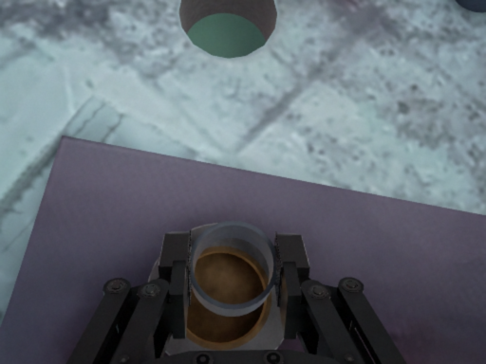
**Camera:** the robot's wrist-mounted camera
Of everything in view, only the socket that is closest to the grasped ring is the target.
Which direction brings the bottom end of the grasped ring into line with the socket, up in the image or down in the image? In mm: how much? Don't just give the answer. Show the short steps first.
Leading end at x=231, y=273, socket at x=221, y=296
Gap along the axis ≈ 5.1 mm
Pushed straight in, it lands at x=231, y=274
Its miss has a component of 22.5 px up in the image
Scale that way ≈ 2.83 px/mm
Offset = 22.5 / 2.83 = 8.0 mm
=> Down, 8.0 mm

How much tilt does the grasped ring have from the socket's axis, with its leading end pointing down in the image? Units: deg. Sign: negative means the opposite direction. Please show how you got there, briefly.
Leading end at x=231, y=273
10 mm back along its center line: x=232, y=266
If it were straight, that would be at x=233, y=272
The difference has a component of 5.7 px up in the image
At about 3.04 px/mm, that's 5.7 / 3.04 = 1.9 mm
Its tail end leans asin(1.9 / 10) = 11° that way, so its leading end points down in the image
=> 11

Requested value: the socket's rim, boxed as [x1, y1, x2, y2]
[174, 250, 266, 345]

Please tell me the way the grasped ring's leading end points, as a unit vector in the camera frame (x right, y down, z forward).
[-0.05, 0.40, 0.91]

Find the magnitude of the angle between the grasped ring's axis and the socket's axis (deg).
11°
